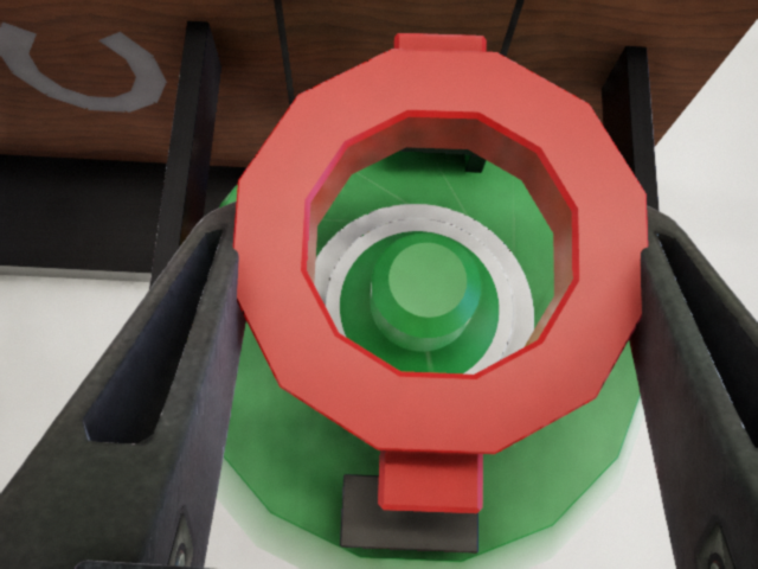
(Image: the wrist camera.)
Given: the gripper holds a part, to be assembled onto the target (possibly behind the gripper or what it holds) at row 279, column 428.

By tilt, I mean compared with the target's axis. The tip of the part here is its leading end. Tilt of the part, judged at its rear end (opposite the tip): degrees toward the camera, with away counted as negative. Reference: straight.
6°
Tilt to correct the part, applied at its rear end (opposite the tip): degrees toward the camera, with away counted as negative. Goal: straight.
-6°
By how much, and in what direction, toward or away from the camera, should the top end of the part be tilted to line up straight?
6° away from the camera
